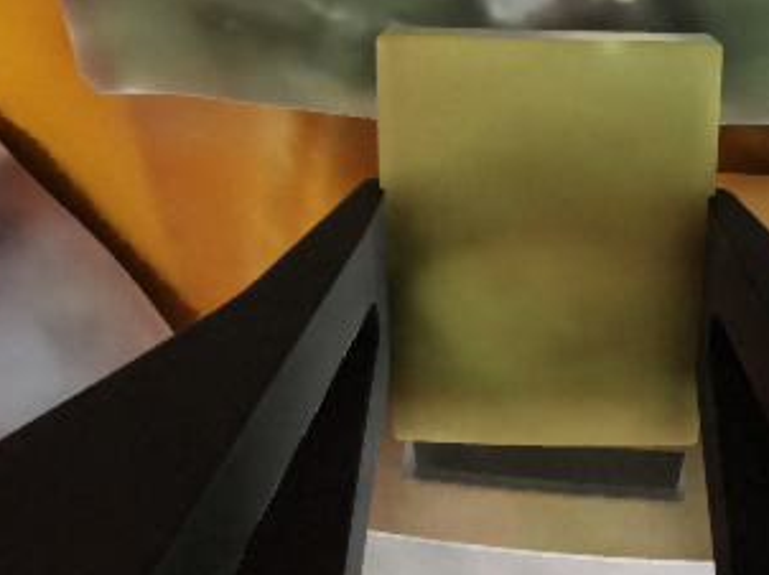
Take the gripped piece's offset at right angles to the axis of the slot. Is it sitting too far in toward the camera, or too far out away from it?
Too far in toward the camera

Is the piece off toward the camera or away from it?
toward

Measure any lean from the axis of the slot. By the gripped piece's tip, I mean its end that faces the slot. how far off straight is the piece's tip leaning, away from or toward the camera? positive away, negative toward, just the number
-23°

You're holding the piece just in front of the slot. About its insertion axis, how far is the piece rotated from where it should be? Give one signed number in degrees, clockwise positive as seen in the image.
-5°
